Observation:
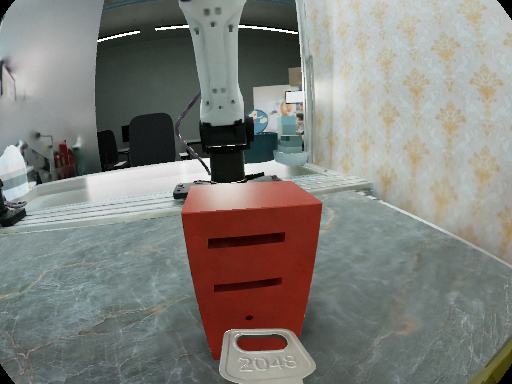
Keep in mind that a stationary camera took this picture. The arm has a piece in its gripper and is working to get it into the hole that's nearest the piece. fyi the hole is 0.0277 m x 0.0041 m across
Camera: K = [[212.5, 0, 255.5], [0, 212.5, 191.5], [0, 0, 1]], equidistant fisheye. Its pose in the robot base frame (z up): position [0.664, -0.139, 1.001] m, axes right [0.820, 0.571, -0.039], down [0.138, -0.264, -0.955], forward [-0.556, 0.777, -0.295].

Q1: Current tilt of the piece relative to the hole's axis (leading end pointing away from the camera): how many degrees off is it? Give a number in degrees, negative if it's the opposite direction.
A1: 5
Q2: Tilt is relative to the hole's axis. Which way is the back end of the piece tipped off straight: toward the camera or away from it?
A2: The back end is tipped toward the camera.
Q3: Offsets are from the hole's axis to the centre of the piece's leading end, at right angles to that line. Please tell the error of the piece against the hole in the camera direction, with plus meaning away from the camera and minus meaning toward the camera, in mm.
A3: -3.3 mm
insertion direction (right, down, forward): [-0.19, -0.28, 0.94]
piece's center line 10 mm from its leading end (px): (265, 356)
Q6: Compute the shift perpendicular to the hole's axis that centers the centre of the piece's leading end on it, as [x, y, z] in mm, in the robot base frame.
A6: [0.6, 0.6, -3.2]
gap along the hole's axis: 25.1 mm
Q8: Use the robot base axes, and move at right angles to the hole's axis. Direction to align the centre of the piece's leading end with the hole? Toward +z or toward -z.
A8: -z
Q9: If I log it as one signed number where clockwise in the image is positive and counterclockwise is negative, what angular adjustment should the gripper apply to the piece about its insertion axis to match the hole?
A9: -12°
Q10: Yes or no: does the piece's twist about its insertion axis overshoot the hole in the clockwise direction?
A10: Yes
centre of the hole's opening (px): (248, 285)
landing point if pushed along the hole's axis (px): (245, 279)
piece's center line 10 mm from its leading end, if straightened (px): (266, 357)
